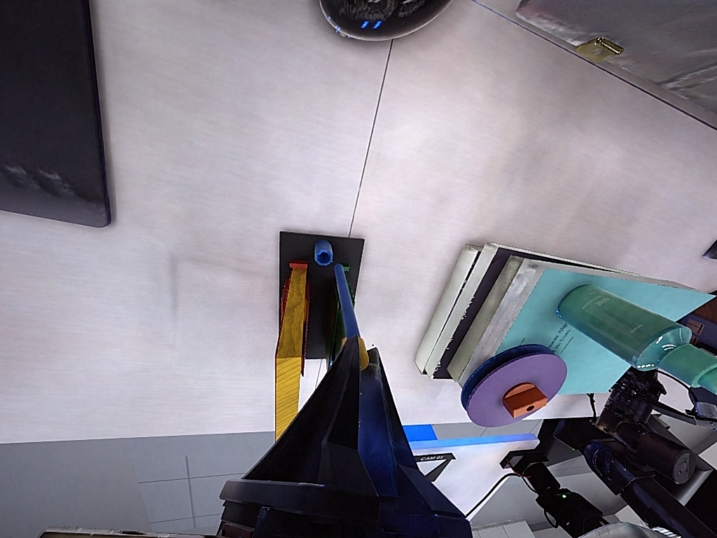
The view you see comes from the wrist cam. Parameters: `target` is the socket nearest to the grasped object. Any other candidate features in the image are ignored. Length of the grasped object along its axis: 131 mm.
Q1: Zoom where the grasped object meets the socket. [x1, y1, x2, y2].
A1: [280, 240, 380, 340]
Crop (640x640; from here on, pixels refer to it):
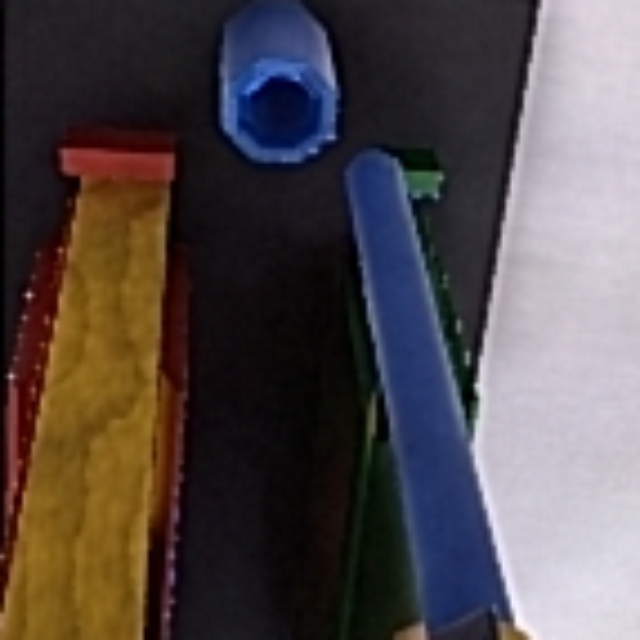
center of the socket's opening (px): [280, 111]
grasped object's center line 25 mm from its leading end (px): [387, 240]
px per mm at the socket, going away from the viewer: 5.7
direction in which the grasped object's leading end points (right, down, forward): [-0.17, -0.45, 0.88]
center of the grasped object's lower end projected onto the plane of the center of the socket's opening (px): [371, 165]
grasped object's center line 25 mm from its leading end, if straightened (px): [388, 238]
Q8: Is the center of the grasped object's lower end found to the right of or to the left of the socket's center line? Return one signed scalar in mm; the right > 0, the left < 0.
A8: 13
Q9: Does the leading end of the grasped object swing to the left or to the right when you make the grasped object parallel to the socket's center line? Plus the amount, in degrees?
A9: 0°
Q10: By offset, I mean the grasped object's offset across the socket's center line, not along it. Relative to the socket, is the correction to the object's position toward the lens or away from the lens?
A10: Toward the lens
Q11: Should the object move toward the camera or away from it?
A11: toward
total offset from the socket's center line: 18 mm
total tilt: 1°
